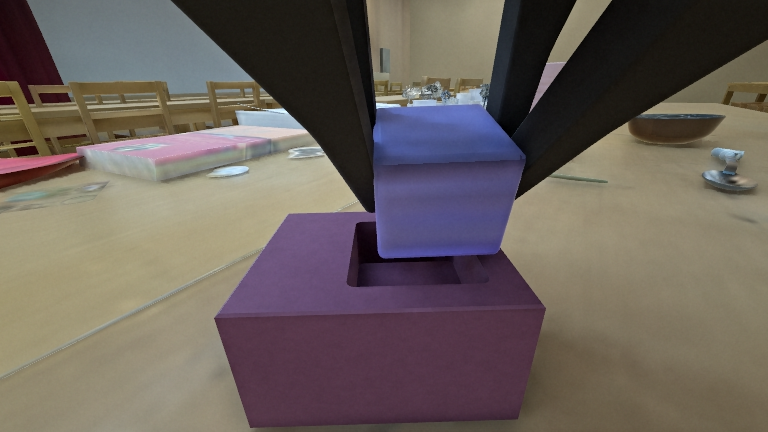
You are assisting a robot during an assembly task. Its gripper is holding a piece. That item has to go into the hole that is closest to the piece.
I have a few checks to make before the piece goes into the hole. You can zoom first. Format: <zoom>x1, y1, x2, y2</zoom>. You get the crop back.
<zoom>260, 70, 560, 370</zoom>
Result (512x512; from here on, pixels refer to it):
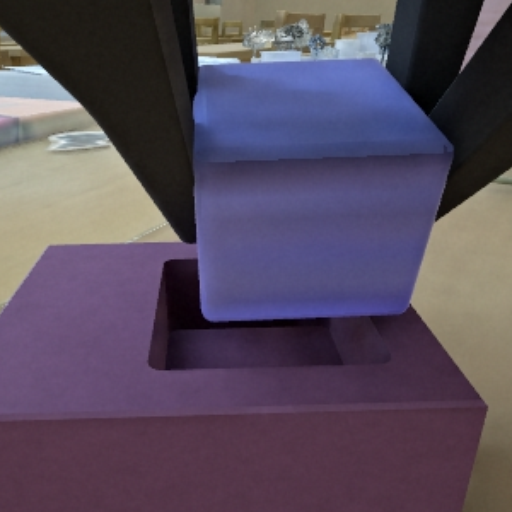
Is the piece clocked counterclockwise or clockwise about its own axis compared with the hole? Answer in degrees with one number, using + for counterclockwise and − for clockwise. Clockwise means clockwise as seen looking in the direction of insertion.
0
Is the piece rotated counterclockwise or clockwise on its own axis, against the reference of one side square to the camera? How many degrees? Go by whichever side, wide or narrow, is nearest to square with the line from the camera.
Counterclockwise, 11°
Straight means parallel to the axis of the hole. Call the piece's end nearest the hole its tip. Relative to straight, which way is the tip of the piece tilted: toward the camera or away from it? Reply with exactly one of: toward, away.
away
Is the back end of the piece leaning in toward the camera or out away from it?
toward
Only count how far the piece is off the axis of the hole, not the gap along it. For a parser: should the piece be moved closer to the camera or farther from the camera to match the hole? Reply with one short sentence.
It should be moved closer to the camera.
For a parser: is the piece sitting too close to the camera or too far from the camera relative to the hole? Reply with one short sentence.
It is too far from the camera.
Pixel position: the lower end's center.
[289, 254]
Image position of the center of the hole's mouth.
[258, 301]
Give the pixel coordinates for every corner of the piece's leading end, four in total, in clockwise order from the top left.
[200, 205], [354, 199], [409, 319], [202, 327]
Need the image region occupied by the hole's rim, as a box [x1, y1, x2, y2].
[145, 254, 396, 370]
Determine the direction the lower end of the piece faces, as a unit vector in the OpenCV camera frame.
[0.03, 0.78, 0.62]
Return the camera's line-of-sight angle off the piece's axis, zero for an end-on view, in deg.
51°
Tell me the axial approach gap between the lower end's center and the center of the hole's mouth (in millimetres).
6 mm
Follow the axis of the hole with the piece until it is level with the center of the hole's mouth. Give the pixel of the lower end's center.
[288, 287]
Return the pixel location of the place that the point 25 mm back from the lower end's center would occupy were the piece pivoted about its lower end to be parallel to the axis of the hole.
[297, 92]
